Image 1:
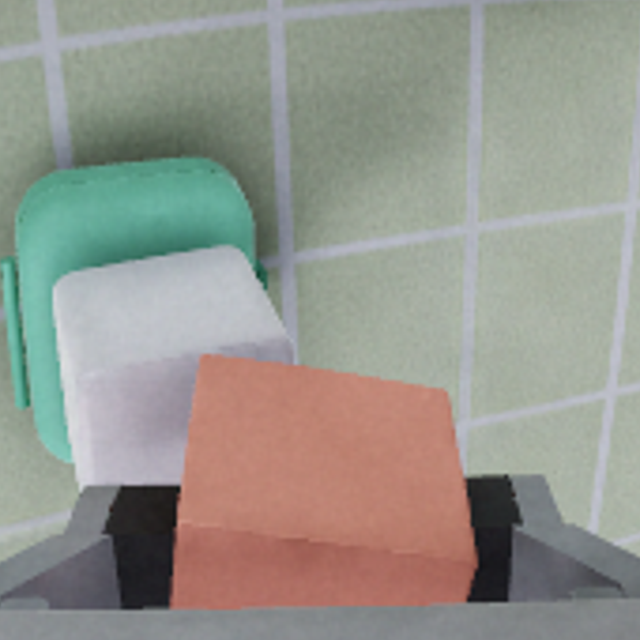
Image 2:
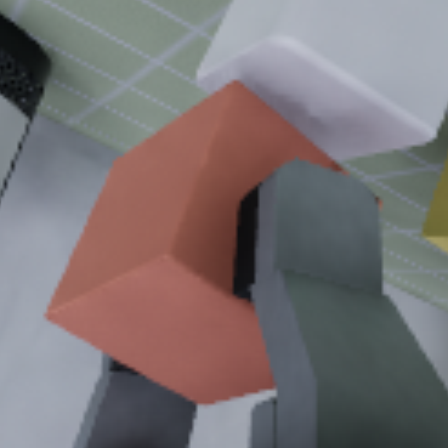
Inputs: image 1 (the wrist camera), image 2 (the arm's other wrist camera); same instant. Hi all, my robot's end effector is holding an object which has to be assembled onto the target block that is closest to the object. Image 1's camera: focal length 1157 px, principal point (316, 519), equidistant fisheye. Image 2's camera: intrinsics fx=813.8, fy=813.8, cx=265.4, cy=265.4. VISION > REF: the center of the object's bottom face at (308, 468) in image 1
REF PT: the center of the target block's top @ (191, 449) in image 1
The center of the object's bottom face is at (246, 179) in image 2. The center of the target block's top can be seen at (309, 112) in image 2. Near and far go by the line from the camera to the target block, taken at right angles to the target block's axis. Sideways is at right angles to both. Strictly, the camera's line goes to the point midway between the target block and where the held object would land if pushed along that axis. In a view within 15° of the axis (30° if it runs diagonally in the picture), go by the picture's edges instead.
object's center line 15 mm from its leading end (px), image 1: (306, 538)
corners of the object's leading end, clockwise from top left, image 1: (199, 352), (451, 384), (402, 569), (182, 543)
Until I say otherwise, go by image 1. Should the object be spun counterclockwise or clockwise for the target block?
Counterclockwise
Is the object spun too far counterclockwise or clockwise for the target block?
Clockwise
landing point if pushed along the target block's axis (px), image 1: (284, 431)
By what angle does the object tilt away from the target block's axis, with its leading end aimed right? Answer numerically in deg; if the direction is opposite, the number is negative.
21
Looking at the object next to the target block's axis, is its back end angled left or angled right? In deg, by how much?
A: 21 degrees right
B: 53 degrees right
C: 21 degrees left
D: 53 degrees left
C
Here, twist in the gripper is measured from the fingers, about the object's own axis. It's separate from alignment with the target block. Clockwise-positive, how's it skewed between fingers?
+10°
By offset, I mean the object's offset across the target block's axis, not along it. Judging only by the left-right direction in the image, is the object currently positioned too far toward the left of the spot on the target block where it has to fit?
No
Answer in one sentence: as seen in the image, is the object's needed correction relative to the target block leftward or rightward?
Its needed correction is leftward.
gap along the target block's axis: 10.8 mm
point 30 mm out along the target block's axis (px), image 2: (246, 282)
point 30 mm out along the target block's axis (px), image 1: (251, 568)
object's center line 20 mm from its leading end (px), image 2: (217, 273)
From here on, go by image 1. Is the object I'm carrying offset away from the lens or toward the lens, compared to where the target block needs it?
It's offset away from the lens.
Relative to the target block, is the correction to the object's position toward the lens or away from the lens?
Toward the lens
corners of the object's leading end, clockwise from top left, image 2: (114, 156), (235, 77), (384, 203), (254, 255)
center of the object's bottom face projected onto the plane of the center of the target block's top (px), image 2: (267, 124)
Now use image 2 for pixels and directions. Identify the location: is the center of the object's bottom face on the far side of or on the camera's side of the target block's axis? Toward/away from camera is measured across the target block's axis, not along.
far side
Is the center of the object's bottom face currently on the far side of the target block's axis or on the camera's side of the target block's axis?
far side
